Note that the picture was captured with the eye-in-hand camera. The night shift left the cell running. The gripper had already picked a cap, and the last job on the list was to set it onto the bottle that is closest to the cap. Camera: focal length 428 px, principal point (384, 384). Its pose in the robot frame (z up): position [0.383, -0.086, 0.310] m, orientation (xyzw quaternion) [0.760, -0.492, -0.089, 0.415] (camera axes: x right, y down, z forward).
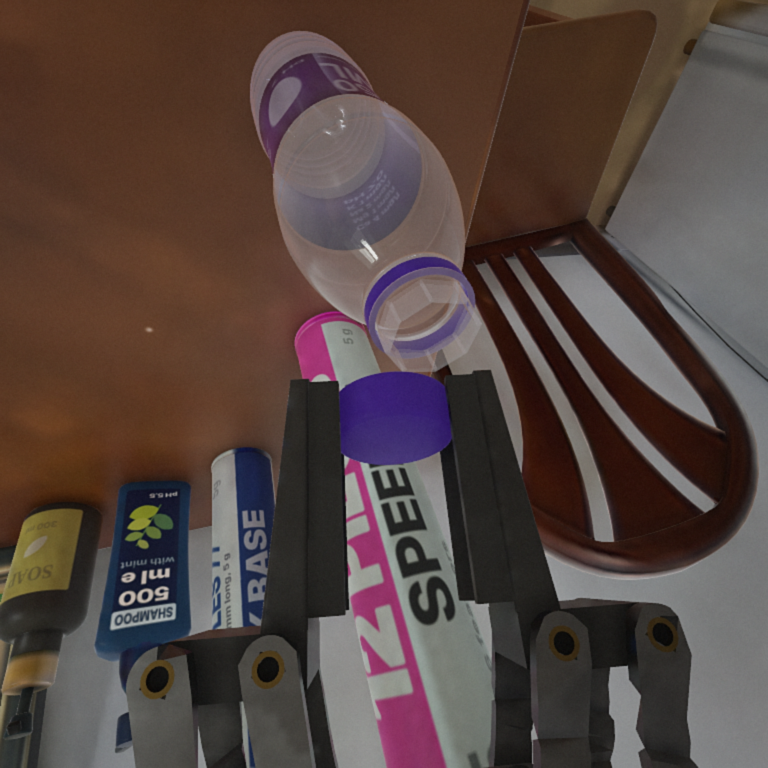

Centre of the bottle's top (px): (434, 338)
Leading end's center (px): (391, 404)
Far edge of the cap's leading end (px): (406, 429)
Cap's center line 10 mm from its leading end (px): (394, 436)
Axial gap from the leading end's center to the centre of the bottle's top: 0.0063 m
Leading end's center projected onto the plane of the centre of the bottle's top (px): (385, 388)
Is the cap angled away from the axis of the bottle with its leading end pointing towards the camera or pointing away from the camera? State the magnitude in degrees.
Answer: Towards, 4°
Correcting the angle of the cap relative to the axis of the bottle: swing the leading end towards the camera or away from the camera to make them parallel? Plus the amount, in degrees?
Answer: Away, 4°
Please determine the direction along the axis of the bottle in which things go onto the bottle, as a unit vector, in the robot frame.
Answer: [0.00, 0.00, -1.00]
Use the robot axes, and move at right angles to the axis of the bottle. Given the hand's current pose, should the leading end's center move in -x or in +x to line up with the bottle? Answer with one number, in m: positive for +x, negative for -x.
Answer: 0.0210
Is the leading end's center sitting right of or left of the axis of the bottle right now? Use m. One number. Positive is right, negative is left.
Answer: -0.0181
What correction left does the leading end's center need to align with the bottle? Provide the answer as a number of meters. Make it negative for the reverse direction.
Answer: -0.0181
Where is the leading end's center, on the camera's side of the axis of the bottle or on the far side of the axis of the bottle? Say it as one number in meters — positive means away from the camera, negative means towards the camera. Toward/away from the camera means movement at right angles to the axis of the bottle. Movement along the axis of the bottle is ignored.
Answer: 0.0109
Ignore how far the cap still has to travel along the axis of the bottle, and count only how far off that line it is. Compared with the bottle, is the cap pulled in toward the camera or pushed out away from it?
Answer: Pushed out
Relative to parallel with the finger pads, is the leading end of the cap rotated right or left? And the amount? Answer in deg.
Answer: 0°
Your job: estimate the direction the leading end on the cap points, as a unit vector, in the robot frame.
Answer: [0.22, -0.10, -0.97]
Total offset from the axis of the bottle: 0.0212 m
